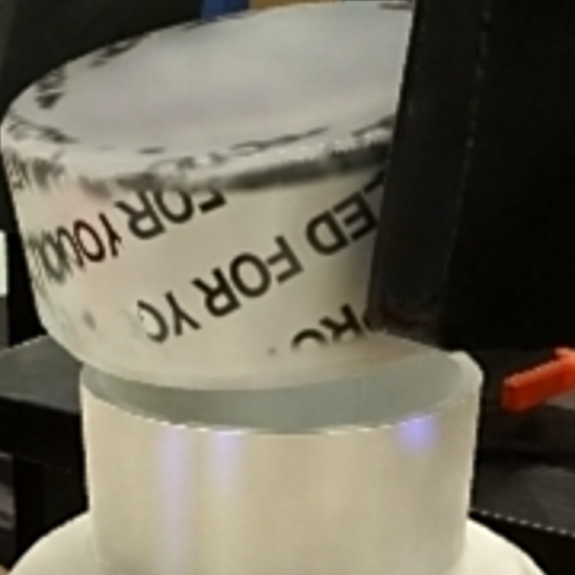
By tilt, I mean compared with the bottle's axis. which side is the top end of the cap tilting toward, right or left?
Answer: left

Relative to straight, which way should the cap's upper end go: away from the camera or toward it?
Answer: Its upper end should go away from the camera.

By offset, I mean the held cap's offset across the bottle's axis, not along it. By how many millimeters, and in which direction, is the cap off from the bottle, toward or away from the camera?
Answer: 2.2 mm away from the camera

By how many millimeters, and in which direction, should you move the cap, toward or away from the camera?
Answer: 2.2 mm toward the camera
